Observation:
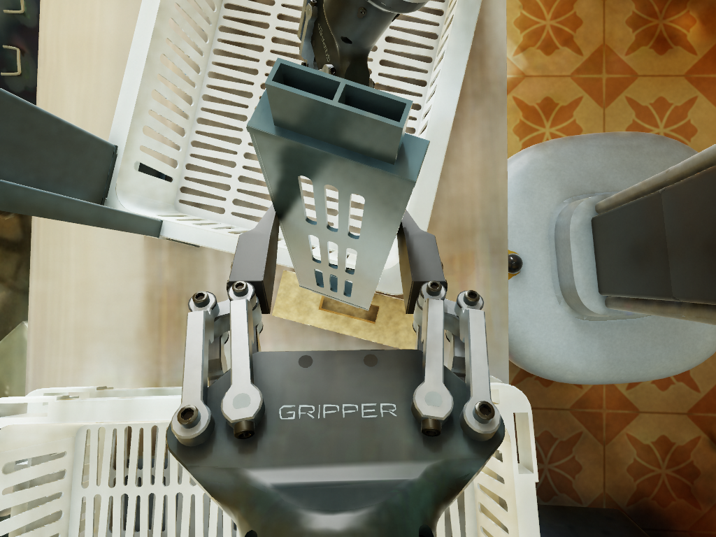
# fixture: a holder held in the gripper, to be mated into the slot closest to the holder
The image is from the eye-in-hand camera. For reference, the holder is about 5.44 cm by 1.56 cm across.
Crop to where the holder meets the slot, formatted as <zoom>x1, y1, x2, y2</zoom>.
<zoom>150, 180, 440, 470</zoom>
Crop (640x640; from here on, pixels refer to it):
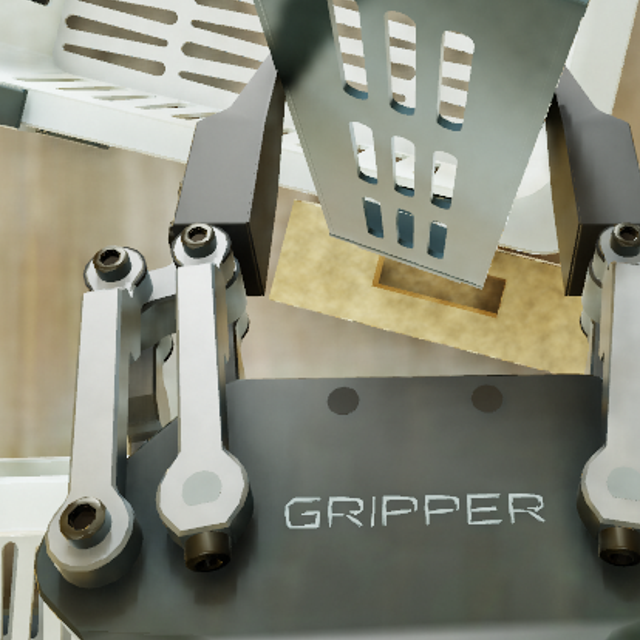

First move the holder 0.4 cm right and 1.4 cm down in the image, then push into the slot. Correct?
No. Swing the holder's back end 5.6 degrees left and 14.6 degrees down in the image, pivoting on its leading end. Twist it 5.0 degrees counterclockwise, as seen from its back end. Then make that move, and push it straight in.

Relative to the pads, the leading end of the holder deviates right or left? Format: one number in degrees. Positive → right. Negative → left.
-0.4

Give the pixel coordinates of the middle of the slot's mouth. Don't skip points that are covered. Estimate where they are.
(438, 282)

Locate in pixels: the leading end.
(413, 253)

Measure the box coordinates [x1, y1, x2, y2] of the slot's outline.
[371, 247, 506, 318]

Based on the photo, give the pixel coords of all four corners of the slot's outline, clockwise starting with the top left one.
(381, 247), (506, 279), (497, 318), (371, 286)

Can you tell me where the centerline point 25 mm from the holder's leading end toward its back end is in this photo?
(413, 236)

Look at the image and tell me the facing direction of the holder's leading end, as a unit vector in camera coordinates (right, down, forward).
[-0.05, 0.29, 0.96]

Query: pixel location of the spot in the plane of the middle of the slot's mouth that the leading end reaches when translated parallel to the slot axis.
(429, 250)

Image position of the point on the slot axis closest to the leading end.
(425, 293)

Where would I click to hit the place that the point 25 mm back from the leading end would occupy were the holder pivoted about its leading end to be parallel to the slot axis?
(405, 255)
